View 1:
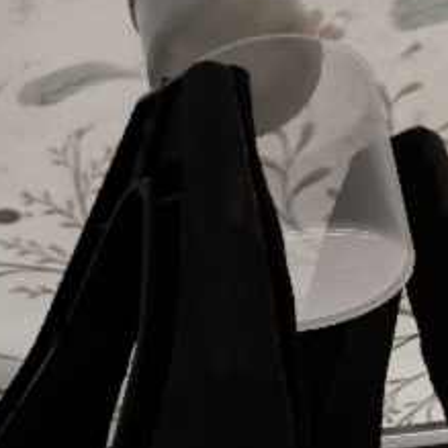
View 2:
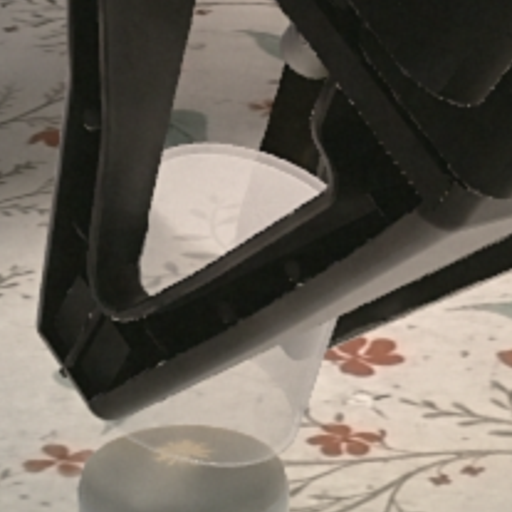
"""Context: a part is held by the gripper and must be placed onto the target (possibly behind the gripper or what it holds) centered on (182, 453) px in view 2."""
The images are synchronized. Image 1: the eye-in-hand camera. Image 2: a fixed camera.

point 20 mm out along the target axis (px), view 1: [274, 177]
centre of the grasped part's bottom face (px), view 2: [186, 394]
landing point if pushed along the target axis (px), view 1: [262, 77]
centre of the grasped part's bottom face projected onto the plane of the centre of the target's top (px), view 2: [187, 442]
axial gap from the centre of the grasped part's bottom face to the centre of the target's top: 5.9 mm

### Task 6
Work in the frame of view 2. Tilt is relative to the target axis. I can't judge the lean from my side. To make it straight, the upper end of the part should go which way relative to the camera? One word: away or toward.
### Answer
away

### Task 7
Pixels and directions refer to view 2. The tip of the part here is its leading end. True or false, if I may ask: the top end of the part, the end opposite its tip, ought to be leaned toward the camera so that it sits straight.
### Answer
False
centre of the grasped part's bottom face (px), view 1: [272, 103]

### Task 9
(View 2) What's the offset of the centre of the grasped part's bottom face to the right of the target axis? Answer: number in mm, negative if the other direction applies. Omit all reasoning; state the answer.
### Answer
0.6
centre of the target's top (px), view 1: [241, 81]
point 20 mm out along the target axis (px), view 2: [179, 285]
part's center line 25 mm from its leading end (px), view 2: [251, 206]
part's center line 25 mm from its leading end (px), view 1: [300, 286]

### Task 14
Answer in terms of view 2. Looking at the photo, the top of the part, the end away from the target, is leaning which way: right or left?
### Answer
right

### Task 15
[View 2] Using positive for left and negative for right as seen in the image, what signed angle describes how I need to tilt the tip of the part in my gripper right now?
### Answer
-17°

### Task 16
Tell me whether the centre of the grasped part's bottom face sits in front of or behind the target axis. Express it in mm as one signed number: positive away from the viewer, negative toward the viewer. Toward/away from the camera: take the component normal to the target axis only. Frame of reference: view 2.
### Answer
2.7

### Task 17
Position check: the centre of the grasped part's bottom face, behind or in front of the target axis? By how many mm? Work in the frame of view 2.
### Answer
behind, 2.7 mm
